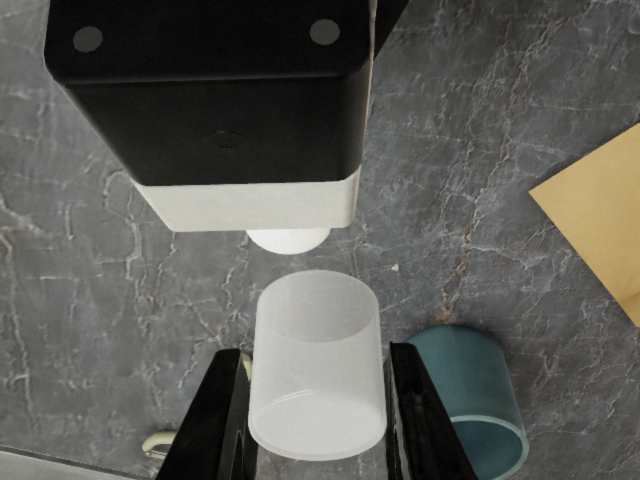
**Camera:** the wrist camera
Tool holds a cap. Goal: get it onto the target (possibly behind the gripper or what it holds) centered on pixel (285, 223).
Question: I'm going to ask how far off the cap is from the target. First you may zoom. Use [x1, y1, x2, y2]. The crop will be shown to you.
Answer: [190, 140, 530, 480]
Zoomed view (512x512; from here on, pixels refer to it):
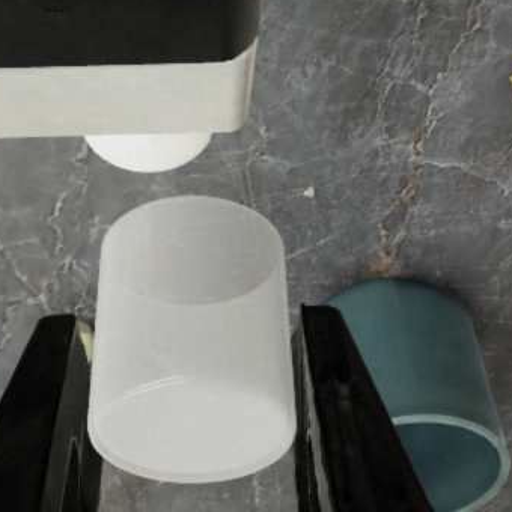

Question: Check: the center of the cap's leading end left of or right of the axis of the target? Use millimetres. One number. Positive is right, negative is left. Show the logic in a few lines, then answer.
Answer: Leading end at [192, 254], target at [143, 126]
Gap along the axis ≈ 30.2 mm
Pushed straight on, it lands at [193, 125]
Its miss has a component of 50.5 px right
Scale that way ≈ 6.09 px/mm
Offset = 50.5 / 6.09 = 8.3 mm
=> 8.3

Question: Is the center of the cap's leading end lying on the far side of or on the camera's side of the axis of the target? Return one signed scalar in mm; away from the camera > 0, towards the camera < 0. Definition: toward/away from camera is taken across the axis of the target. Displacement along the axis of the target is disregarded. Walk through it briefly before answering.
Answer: Leading end at [192, 254], target at [143, 126]
Gap along the axis ≈ 30.2 mm
Pushed straight on, it lands at [193, 125]
Its miss has a component of 3.0 px towards the camera
Scale that way ≈ 4.88 px/mm
Offset = 3.0 / 4.88 = 0.6 mm
=> -0.6

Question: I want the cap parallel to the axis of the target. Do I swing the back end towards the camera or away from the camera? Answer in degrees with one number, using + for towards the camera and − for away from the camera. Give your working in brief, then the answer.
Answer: If it were straight, the cap would be seen about 44° from end-on
It's seen about 52° from end-on
Its back end leans 52 - 44 = 8° away from the camera, so its leading end points towards the camera
=> 8

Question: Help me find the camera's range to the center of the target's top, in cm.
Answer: 15.9 cm

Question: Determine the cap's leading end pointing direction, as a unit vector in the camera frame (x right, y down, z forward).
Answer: [0.00, -0.72, 0.69]

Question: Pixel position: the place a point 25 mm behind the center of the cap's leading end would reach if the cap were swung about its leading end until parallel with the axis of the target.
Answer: [191, 402]
